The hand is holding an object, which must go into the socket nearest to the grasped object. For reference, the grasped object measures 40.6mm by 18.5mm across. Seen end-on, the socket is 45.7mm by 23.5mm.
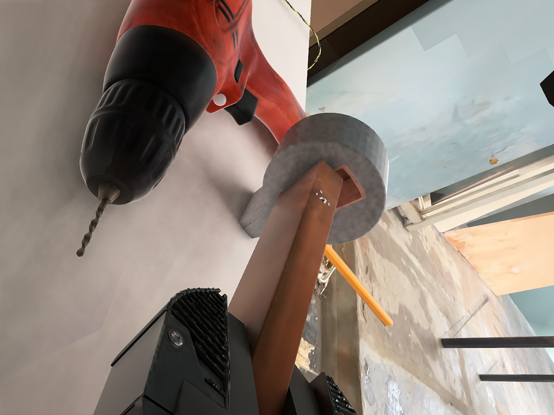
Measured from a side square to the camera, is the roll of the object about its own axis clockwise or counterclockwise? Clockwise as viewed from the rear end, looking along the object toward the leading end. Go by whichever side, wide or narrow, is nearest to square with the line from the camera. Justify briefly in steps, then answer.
Across its leading end, its midline runs from (299, 177) to (320, 197)
Square to the camera, that would run from (296, 182) to (324, 192)
So it's rolled about 28° clockwise
Answer: clockwise
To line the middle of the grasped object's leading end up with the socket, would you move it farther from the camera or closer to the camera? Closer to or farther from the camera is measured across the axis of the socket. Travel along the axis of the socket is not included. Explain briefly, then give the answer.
Leading end at (310, 187), socket at (322, 196)
Gap along the axis ≈ 2.0 mm
Pushed straight in, it lands at (310, 185)
Its miss has a component of 6.9 px closer to the camera
Scale that way ≈ 1.33 px/mm
Offset = 6.9 / 1.33 = 5.2 mm
Answer: farther
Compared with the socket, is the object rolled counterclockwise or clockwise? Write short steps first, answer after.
Across its leading end, its midline runs from (299, 177) to (320, 197)
Matched to the socket, that would run from (302, 175) to (318, 198)
So it's rolled about 12° counterclockwise
Answer: counterclockwise
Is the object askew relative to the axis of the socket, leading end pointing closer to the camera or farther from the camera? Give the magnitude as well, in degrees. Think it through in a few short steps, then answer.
Leading end at (310, 187)
50 mm back along its center line: (292, 237)
If it were straight, that would be at (293, 236)
The difference has a component of 0.8 px farther from the camera
At about 1.43 px/mm, that's 0.8 / 1.43 = 0.6 mm
Its rear end leans asin(0.6 / 50) = 1° that way, so its leading end points closer to the camera
Answer: 1° closer
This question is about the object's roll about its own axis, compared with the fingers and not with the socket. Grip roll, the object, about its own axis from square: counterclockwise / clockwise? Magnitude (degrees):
1° clockwise
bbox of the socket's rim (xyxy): [282, 167, 363, 222]
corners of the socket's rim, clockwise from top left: (282, 196), (343, 167), (363, 196), (302, 222)
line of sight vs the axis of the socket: 34°
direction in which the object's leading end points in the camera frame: [0.25, -0.57, 0.79]
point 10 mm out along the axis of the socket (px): (319, 205)
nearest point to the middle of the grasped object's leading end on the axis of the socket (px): (321, 198)
